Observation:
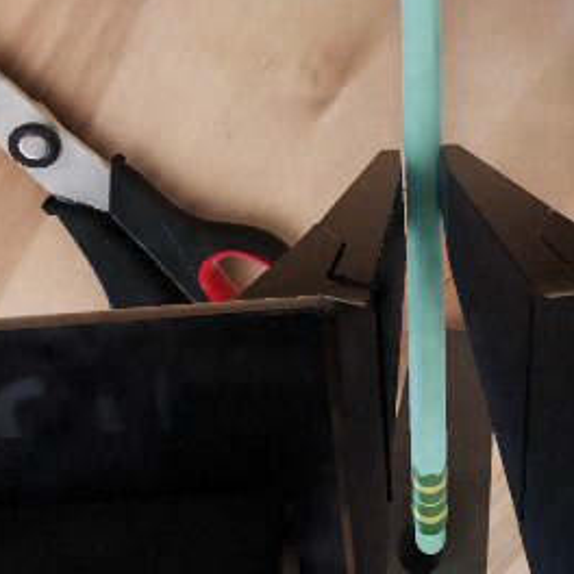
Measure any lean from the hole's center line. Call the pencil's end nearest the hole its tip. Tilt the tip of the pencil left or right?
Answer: Left

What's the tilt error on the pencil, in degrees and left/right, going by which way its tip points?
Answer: 2° right

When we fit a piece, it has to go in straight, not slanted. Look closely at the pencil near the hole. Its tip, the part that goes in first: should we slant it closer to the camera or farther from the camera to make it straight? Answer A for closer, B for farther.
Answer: B

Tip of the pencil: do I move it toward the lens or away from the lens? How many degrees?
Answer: Away from the lens, 11°

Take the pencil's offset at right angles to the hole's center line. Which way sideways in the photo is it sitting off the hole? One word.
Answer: right

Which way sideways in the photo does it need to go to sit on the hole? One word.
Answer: left

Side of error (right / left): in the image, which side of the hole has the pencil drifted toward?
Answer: Right
